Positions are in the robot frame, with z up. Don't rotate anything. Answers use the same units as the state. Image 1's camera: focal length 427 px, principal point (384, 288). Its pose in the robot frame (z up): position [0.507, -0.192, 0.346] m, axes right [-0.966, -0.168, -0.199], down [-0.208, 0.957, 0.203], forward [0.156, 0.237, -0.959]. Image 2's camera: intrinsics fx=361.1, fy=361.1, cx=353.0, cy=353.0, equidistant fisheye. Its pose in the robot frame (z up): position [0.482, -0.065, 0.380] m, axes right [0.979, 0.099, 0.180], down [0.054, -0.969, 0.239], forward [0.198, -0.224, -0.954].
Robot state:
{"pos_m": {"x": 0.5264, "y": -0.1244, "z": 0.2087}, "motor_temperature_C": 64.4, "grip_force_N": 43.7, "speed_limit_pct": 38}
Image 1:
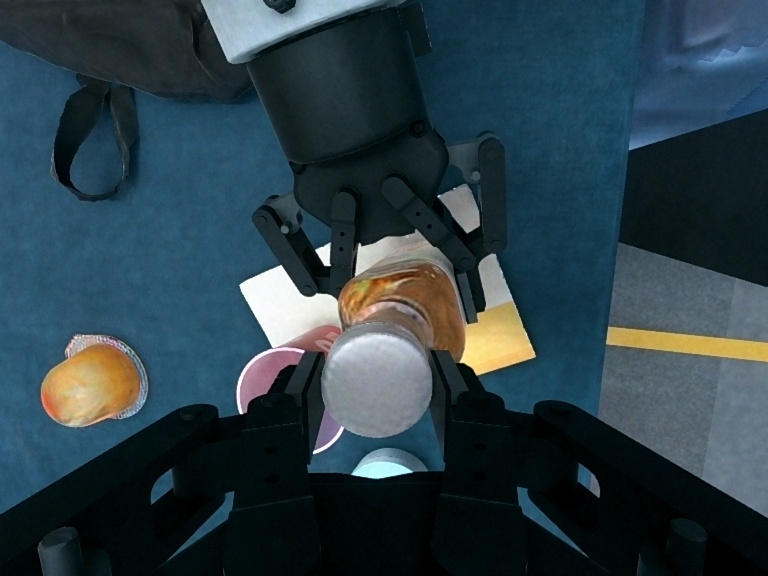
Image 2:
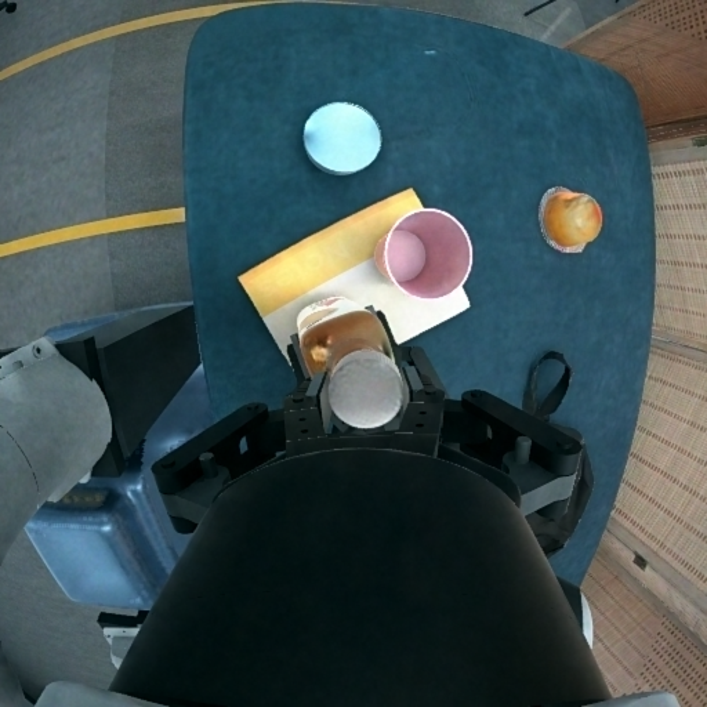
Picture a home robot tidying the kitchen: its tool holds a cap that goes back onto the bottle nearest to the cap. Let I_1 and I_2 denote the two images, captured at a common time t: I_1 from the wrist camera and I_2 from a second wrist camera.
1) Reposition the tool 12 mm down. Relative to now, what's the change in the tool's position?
{"x": 0.0000, "y": 0.0000, "z": -0.0120}
